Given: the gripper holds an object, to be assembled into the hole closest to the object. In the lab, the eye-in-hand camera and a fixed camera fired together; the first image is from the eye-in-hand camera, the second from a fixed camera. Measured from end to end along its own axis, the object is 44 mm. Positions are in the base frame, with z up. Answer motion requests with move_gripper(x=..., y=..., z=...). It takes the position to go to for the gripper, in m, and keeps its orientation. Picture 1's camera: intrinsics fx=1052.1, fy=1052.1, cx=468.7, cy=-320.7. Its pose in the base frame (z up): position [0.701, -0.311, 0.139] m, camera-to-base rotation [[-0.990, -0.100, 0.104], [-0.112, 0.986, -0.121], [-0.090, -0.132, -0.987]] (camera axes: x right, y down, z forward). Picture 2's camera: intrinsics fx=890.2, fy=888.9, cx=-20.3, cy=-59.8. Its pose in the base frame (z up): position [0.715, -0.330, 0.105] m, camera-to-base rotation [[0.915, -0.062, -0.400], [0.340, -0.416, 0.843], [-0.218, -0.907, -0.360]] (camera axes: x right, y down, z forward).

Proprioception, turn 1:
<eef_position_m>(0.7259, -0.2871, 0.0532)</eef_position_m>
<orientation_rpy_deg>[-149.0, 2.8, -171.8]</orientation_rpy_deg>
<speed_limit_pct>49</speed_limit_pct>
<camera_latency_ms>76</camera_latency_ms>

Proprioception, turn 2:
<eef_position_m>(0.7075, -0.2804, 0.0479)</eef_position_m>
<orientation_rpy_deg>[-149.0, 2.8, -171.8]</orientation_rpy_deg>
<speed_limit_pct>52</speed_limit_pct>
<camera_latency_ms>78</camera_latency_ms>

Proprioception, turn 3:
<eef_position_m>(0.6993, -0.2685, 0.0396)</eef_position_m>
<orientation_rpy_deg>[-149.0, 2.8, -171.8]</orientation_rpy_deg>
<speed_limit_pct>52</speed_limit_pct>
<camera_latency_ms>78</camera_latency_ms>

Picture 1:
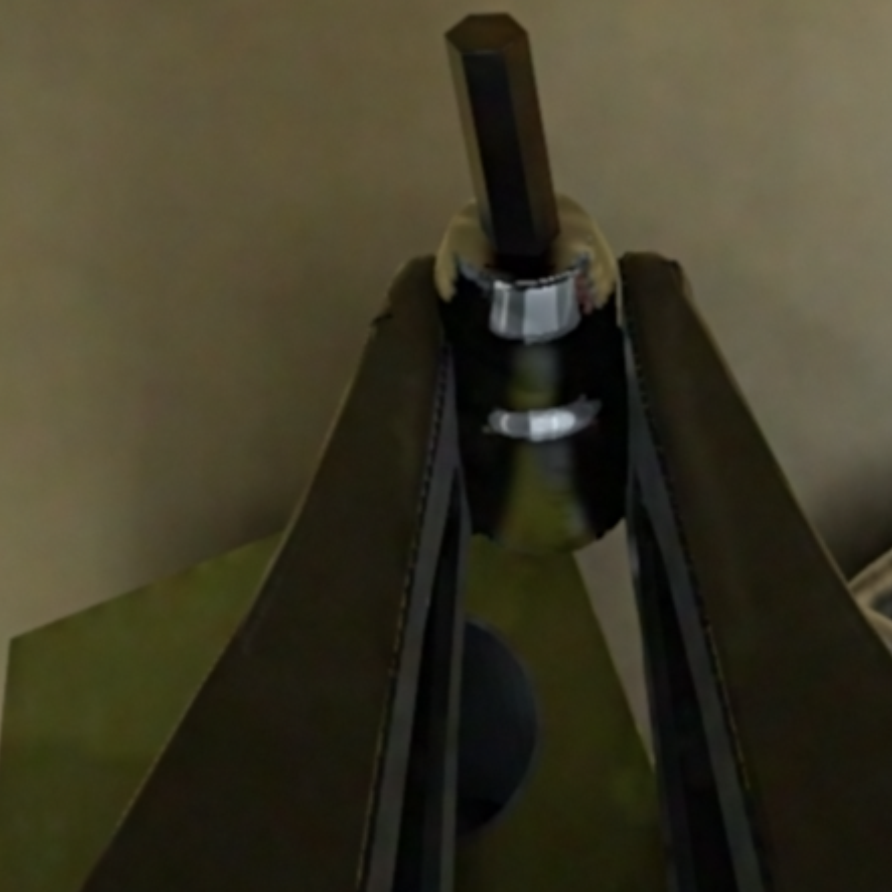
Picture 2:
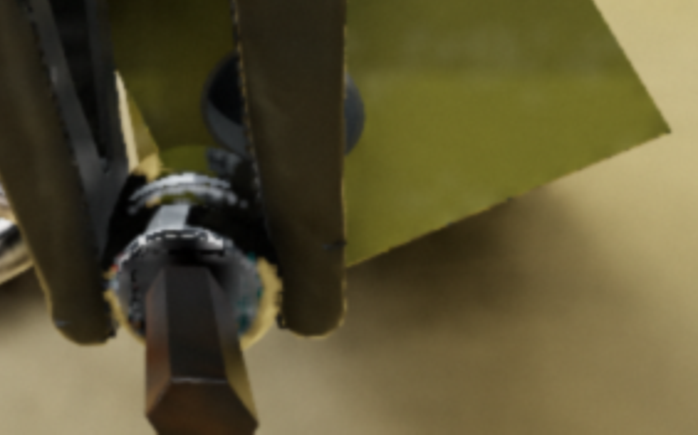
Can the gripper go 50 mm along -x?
move_gripper(x=0.6493, y=-0.2685, z=0.0396)
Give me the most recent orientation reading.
[-149.0, 2.8, -171.8]
